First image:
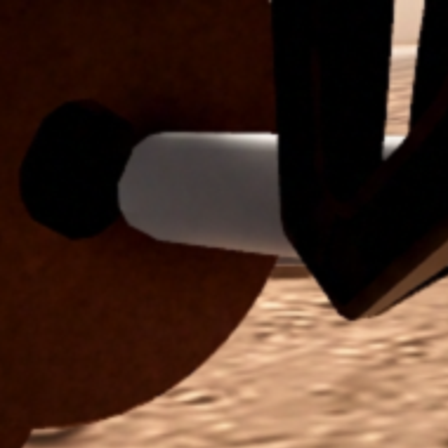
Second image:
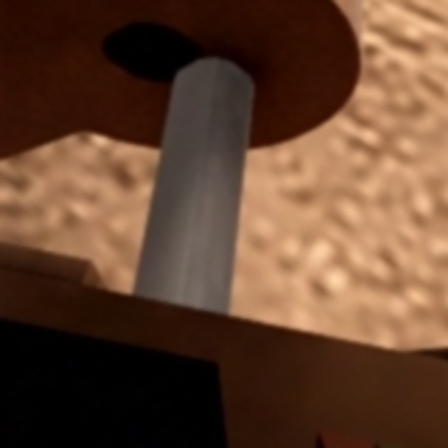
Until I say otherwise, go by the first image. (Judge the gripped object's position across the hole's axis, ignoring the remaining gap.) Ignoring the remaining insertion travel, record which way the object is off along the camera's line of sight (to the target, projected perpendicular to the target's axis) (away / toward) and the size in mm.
Away, 10.9 mm
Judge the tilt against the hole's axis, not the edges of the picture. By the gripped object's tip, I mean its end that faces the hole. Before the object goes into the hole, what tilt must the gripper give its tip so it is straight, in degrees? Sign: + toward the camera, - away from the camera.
+4°
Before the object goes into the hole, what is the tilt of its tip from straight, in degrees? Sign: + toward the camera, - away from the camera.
-4°
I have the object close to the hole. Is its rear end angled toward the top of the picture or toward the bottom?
Top
